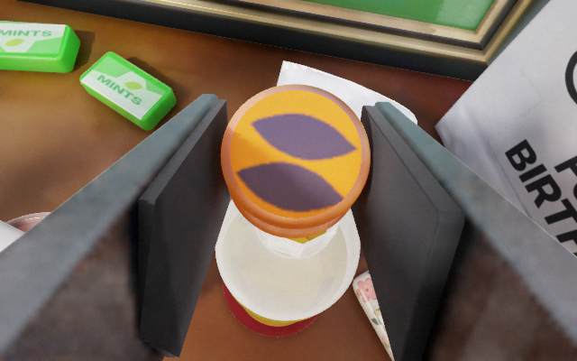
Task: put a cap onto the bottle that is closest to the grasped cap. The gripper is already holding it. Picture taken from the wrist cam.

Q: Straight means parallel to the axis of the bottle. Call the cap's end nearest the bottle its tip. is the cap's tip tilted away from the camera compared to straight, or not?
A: yes
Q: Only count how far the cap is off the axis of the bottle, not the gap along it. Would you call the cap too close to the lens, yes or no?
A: No
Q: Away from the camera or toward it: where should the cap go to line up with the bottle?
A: Toward it
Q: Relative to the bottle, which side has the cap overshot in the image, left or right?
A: Left
